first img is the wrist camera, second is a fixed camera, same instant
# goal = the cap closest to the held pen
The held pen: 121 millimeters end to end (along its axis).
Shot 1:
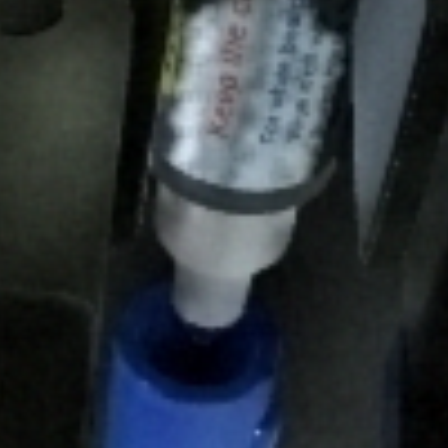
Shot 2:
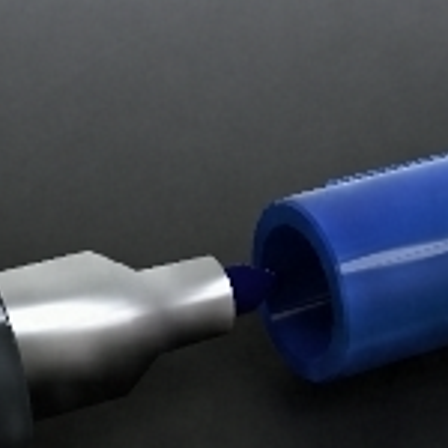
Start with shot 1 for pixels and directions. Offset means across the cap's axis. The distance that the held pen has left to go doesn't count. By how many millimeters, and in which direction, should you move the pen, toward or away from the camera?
2.0 mm away from the camera
